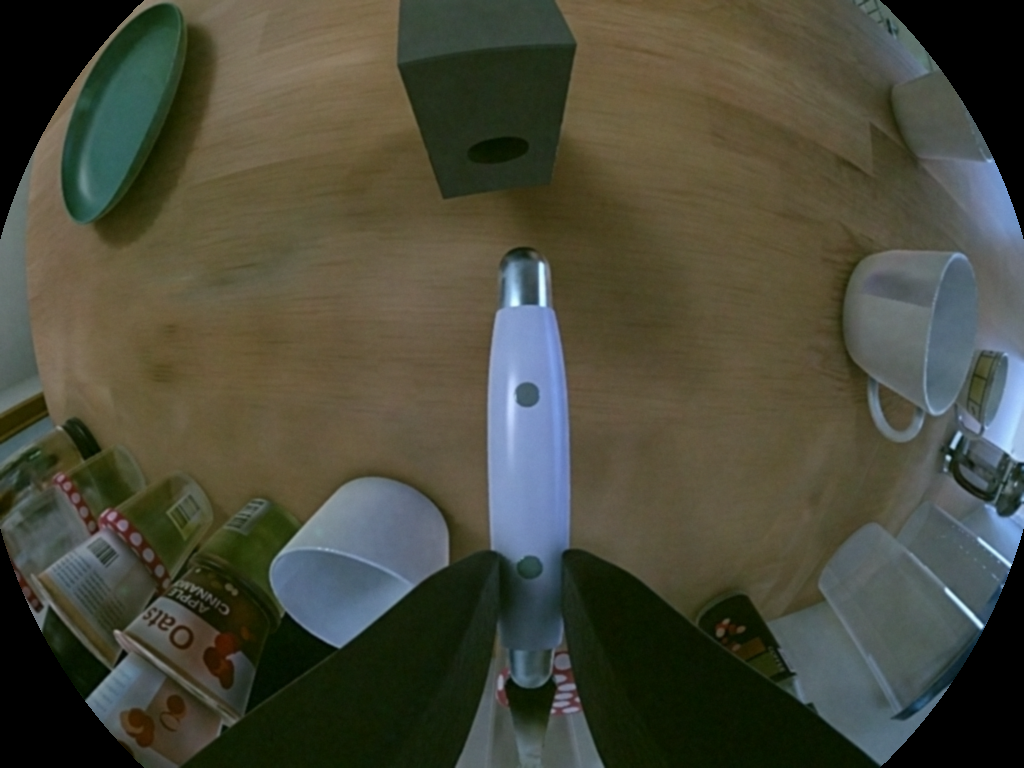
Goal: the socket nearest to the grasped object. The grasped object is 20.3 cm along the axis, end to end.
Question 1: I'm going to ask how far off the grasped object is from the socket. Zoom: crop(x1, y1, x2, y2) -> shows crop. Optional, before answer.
crop(280, 0, 720, 440)
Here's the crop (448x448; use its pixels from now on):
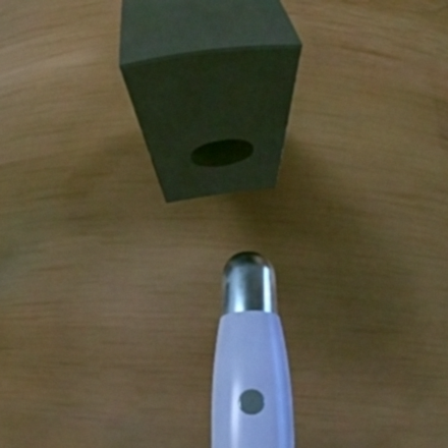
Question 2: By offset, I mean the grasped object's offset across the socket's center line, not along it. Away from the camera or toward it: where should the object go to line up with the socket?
Away from it
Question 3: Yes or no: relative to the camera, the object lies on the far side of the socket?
No
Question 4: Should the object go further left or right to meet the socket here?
left
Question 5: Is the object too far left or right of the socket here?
right
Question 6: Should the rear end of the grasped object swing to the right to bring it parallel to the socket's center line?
yes
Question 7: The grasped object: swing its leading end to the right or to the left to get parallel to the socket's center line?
left
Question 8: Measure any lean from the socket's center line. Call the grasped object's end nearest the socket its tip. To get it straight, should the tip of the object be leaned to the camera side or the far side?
Lean it 11° to the camera side.
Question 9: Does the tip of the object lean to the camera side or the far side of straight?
It leans to the far side, by 11°.
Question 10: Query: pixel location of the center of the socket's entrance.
[222, 153]
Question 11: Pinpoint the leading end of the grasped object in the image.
[247, 253]
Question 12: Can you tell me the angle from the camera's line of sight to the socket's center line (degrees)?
52 degrees
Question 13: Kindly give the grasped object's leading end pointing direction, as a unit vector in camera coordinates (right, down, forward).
[-0.01, -0.98, 0.21]
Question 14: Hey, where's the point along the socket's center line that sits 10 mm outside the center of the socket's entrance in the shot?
[227, 180]
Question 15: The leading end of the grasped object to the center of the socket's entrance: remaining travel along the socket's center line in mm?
34.2 mm
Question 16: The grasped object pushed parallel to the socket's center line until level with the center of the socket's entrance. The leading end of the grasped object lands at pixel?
[227, 147]
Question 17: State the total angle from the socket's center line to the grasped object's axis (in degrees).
13 degrees
